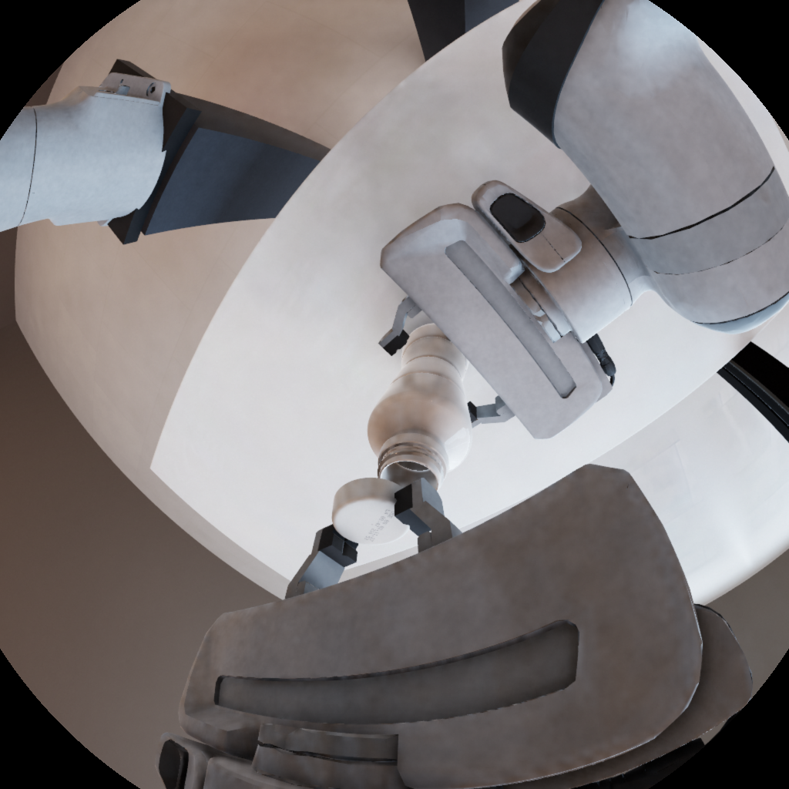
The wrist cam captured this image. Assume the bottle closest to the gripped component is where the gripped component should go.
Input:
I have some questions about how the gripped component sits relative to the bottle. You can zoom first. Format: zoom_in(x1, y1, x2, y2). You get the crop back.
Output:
zoom_in(240, 390, 440, 590)
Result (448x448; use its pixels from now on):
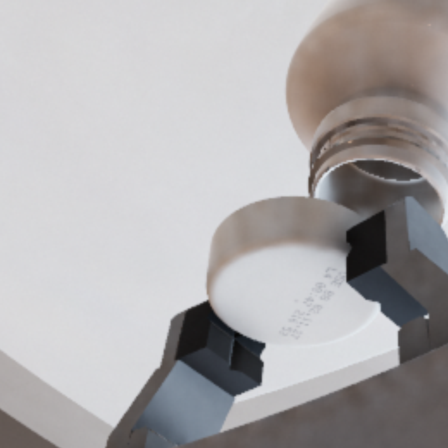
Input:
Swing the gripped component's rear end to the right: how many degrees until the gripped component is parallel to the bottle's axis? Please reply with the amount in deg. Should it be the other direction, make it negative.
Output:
-12
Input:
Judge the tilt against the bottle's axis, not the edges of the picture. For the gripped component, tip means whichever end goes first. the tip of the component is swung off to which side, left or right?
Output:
left
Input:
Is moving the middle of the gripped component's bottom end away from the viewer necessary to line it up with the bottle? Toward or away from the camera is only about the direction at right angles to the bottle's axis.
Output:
No
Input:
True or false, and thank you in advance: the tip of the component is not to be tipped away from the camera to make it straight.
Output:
True
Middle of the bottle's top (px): [378, 207]
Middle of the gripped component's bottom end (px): [296, 256]
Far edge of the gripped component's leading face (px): [285, 307]
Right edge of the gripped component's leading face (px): [380, 265]
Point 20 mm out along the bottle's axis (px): [364, 270]
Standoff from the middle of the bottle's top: 18 mm
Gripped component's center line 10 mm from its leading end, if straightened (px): [285, 290]
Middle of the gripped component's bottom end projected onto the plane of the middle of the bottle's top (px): [314, 200]
